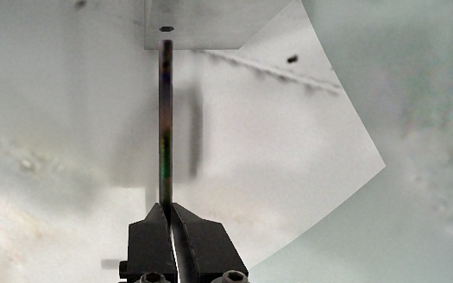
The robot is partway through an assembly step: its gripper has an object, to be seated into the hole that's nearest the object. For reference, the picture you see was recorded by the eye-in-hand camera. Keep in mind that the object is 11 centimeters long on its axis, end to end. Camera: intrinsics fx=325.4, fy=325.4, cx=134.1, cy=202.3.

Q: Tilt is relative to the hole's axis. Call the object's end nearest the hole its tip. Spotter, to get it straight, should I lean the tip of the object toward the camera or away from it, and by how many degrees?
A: Away from the camera, 1.6°
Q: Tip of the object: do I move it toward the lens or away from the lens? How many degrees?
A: Away from the lens, 1.6°
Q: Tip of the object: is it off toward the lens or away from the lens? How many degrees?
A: Toward the lens, 1.6°
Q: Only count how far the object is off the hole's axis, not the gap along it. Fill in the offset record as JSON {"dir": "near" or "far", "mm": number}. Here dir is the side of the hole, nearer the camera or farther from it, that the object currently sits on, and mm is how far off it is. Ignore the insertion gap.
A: {"dir": "near", "mm": 3.0}
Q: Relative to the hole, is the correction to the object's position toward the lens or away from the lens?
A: Away from the lens
